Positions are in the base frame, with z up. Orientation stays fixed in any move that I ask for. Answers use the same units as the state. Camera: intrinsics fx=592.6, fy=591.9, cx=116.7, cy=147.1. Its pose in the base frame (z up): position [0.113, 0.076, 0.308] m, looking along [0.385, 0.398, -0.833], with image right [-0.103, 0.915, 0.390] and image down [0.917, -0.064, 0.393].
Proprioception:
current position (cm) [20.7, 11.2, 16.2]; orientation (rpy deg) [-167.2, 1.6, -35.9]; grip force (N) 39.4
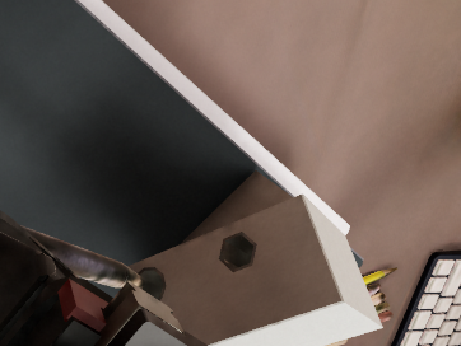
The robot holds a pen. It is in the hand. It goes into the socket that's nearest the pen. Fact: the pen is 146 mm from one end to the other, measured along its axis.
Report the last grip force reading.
39.4 N

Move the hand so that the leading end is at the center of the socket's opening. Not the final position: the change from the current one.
[0.2, 0.3, 0.1]
